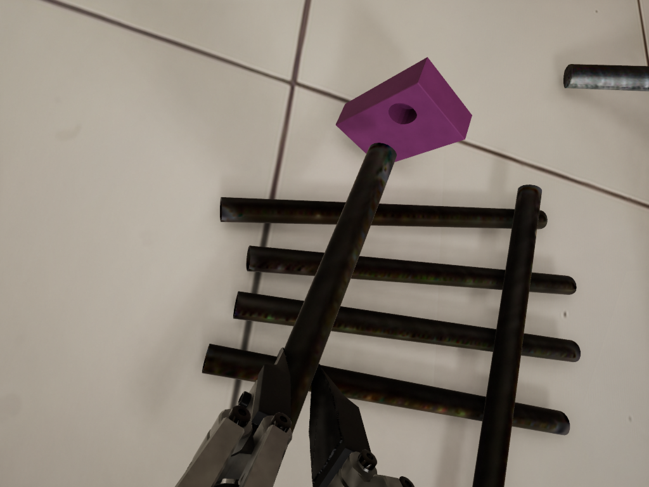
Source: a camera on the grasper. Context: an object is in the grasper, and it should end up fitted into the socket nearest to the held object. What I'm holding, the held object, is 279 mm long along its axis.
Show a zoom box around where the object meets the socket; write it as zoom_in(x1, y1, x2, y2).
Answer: zoom_in(310, 90, 470, 250)
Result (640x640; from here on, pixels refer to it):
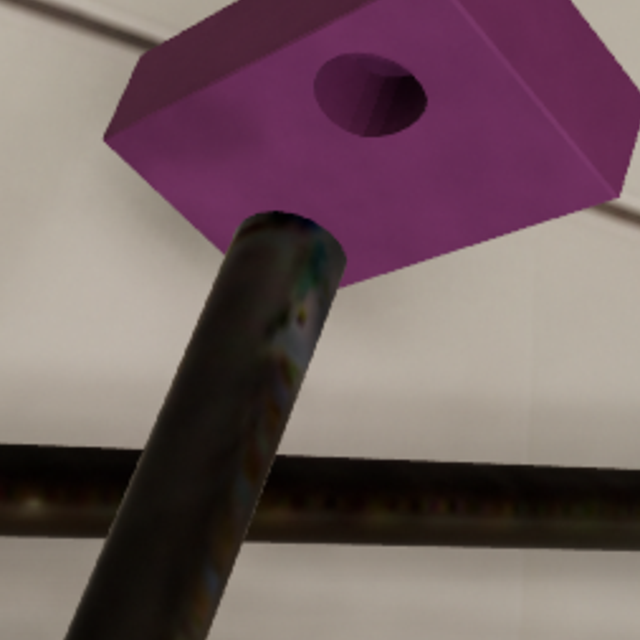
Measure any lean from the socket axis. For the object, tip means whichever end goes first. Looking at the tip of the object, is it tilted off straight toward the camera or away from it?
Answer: Away
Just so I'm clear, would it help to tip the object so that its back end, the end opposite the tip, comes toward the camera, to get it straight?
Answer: No
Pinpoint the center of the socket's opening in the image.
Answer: (369, 96)
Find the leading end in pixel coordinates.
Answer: (289, 254)
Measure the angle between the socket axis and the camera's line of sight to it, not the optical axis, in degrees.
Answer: 48°
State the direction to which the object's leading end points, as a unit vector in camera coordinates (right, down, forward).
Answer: [0.36, -0.83, 0.43]
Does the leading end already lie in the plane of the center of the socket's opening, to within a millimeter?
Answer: No
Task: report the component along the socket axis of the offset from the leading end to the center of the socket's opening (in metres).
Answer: 0.0347 m
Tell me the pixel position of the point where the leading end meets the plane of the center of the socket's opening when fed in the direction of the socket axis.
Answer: (353, 89)
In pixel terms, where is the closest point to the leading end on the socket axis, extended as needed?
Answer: (307, 262)
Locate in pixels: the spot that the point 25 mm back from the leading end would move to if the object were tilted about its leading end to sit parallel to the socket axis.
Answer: (239, 384)
